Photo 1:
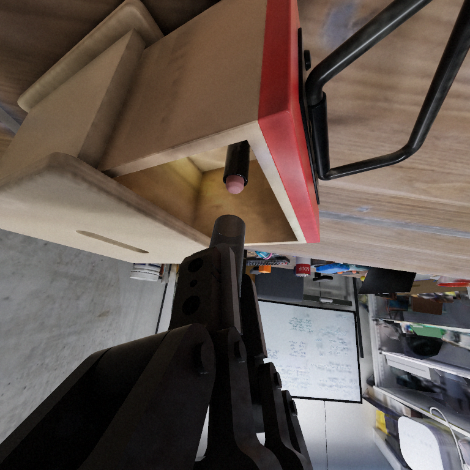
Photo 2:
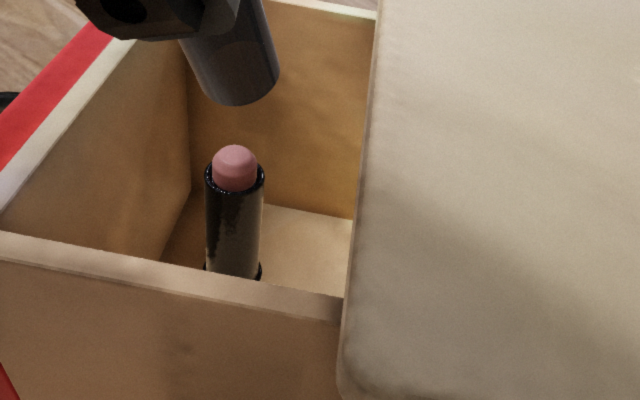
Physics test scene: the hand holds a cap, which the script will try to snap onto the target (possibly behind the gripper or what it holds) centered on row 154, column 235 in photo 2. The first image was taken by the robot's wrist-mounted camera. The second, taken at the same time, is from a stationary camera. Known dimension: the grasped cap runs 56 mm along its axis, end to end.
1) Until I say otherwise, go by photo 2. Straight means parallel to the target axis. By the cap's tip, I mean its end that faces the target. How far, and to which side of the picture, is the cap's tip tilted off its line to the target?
15° to the right
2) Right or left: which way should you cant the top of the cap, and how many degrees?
Right, 15 degrees
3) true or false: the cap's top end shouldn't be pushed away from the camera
false
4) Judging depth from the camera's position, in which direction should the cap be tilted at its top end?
Away from the camera's position
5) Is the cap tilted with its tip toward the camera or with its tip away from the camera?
It's tilted 20° with its tip away from the camera.
